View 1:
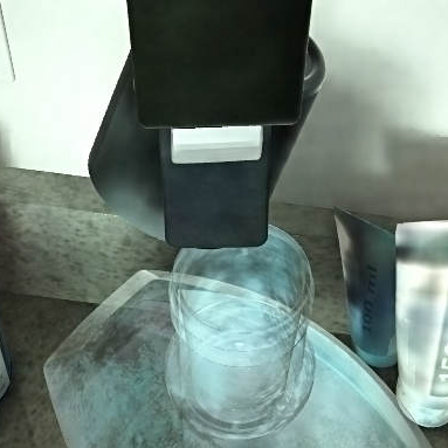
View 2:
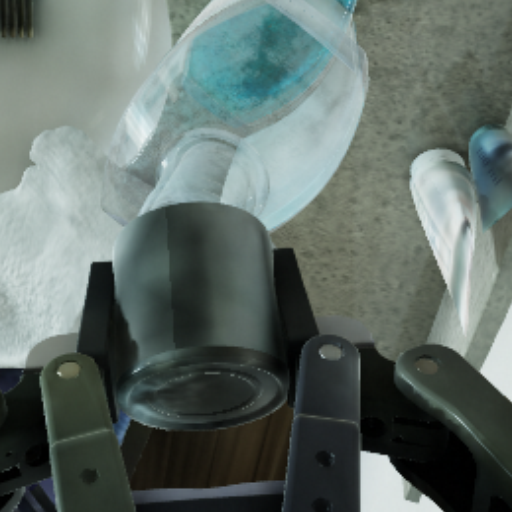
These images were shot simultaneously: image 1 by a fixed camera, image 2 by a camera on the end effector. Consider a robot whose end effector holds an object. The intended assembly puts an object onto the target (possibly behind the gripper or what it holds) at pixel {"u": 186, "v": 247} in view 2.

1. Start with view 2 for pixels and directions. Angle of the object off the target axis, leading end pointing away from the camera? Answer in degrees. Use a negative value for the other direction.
-16
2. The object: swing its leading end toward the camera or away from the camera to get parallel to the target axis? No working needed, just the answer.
away
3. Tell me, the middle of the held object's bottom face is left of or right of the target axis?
right
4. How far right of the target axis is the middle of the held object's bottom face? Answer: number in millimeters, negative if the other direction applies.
1.7
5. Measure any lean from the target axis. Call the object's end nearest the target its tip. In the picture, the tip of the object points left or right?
left
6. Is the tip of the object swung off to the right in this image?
No.
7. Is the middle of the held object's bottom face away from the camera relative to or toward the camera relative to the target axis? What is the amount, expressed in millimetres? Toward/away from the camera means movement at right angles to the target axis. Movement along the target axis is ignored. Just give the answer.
16.6 mm toward
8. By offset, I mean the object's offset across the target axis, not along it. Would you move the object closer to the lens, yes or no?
No
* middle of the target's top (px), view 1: (241, 273)
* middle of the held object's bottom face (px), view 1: (175, 189)
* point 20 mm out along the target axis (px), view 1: (241, 221)
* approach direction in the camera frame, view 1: [0.00, 0.59, 0.81]
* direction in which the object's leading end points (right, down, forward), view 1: [-0.36, 0.73, 0.58]
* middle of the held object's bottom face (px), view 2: (192, 249)
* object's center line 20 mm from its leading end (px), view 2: (197, 314)
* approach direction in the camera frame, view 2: [0.19, -0.44, 0.88]
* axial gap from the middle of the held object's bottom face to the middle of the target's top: 23.2 mm
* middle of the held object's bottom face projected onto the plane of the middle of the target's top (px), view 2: (207, 207)
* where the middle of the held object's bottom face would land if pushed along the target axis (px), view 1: (179, 250)
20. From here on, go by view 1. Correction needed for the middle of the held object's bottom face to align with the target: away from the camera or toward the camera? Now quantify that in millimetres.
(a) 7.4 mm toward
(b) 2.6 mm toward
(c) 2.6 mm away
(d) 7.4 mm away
a
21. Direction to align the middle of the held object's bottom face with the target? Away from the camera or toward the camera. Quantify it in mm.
7.4 mm toward
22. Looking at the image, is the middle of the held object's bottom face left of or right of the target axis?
left
